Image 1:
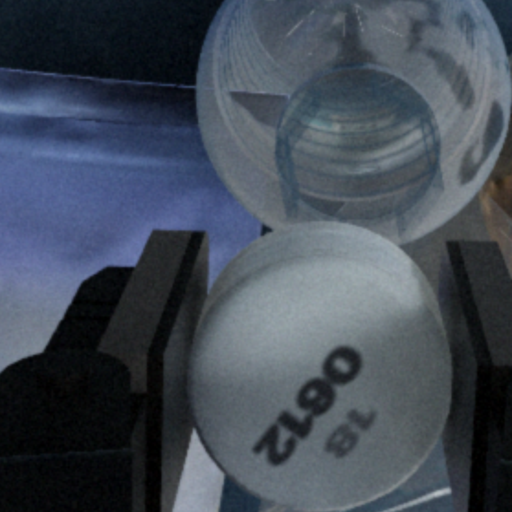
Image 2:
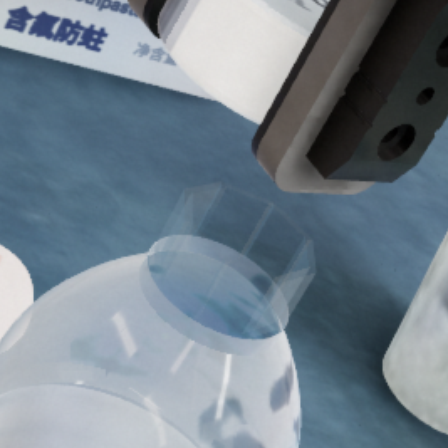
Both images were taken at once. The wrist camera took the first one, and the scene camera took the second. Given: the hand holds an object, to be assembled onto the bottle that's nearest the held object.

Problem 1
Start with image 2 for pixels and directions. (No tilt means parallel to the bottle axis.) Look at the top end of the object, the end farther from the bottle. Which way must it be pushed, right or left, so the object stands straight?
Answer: Left
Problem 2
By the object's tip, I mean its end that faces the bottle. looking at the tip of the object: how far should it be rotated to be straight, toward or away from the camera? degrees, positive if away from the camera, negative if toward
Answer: +4°
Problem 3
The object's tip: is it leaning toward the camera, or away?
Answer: toward
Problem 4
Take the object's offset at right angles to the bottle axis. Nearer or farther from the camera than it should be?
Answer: nearer
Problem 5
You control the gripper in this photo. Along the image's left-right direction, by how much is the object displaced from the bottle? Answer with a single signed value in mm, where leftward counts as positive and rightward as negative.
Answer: +12.2 mm
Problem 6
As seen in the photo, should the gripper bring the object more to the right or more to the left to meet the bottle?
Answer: It should bring it more to the right.
